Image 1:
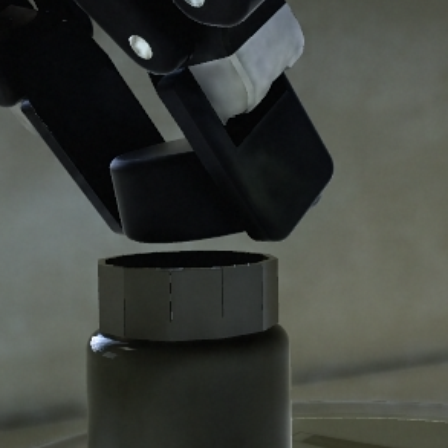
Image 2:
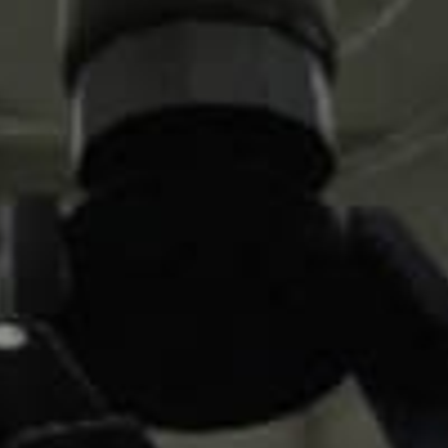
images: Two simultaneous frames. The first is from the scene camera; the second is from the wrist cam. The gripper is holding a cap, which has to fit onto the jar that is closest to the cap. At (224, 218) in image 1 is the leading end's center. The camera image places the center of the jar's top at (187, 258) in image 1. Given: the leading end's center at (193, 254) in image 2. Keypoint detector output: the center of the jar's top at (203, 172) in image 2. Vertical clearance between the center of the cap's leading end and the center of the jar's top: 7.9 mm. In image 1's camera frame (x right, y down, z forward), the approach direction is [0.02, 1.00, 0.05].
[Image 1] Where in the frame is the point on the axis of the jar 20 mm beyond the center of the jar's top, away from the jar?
(184, 161)
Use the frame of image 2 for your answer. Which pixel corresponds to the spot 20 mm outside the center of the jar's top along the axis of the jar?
(211, 304)
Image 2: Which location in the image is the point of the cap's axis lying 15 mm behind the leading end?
(204, 343)
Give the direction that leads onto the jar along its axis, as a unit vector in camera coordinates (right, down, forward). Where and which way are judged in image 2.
[0.04, -0.80, 0.60]
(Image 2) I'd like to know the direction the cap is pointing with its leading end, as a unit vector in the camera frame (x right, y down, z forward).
[0.01, -0.66, 0.75]
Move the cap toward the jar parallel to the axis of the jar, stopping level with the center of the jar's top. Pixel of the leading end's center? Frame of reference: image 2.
(191, 205)
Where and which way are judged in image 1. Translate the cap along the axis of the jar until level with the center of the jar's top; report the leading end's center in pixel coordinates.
(225, 254)
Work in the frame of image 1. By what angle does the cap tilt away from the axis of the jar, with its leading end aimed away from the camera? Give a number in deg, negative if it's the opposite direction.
6.6
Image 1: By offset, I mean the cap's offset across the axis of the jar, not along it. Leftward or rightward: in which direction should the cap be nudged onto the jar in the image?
Leftward
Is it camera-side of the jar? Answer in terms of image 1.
No.
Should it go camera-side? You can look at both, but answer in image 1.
Yes.
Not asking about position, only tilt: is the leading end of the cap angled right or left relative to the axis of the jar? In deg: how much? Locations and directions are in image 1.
Right, 9.9°
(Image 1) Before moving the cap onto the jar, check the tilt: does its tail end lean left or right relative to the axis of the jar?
Left
